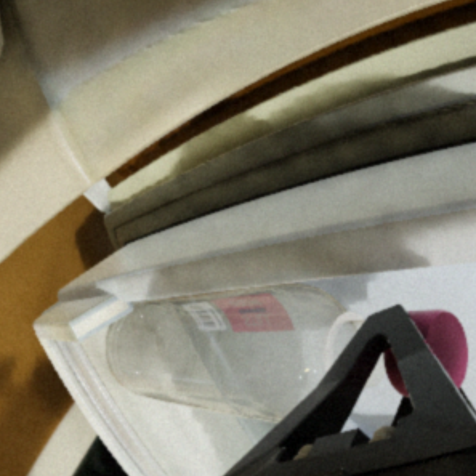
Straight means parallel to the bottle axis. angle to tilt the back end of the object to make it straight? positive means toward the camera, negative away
-6.3°
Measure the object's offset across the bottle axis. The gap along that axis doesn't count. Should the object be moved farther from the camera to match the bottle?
No
